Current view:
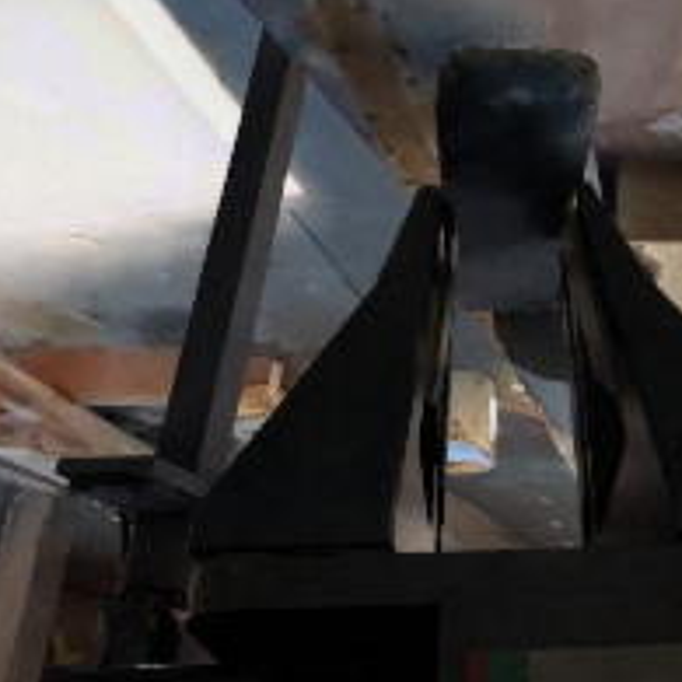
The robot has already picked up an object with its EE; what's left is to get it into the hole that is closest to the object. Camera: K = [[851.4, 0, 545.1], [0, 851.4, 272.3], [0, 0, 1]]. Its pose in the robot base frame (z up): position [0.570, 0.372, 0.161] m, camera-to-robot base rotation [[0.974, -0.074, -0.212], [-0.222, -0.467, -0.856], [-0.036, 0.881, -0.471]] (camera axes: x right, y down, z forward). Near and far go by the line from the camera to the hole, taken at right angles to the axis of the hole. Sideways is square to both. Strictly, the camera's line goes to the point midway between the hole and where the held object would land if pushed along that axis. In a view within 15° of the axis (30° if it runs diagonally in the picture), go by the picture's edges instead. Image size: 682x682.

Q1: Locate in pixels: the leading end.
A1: (504, 309)
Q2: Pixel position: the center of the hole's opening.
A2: (573, 302)
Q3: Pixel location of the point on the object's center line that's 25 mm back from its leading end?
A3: (507, 256)
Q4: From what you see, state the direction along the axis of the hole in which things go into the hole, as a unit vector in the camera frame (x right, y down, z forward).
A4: [0.22, 0.47, 0.86]
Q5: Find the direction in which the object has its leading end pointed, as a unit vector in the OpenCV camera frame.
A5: [-0.07, 0.46, 0.89]
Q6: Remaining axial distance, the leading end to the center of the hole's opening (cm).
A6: 0.4 cm
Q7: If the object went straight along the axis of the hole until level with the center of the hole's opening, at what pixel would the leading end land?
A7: (508, 316)
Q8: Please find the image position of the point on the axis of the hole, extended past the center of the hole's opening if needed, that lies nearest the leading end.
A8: (569, 295)
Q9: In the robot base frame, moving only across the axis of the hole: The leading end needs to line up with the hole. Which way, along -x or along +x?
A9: +x
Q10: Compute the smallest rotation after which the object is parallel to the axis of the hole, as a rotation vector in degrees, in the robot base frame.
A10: [-1, 0, 17]
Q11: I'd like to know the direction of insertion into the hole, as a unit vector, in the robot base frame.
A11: [0.00, -1.00, 0.00]
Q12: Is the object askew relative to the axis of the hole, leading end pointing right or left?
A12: left
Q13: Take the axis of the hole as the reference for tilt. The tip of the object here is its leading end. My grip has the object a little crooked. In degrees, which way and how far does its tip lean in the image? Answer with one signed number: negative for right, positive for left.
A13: 14.7°
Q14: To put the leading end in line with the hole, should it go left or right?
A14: right
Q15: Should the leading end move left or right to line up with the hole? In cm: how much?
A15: 1.5 cm right
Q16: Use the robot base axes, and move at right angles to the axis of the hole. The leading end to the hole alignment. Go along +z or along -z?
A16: -z
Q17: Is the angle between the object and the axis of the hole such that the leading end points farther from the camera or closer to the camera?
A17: farther
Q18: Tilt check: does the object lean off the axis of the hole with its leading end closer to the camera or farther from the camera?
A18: farther
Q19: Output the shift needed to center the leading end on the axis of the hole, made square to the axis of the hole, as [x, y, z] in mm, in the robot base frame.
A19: [15.2, 0.0, -2.5]
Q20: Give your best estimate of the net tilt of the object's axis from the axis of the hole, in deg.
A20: 16.8
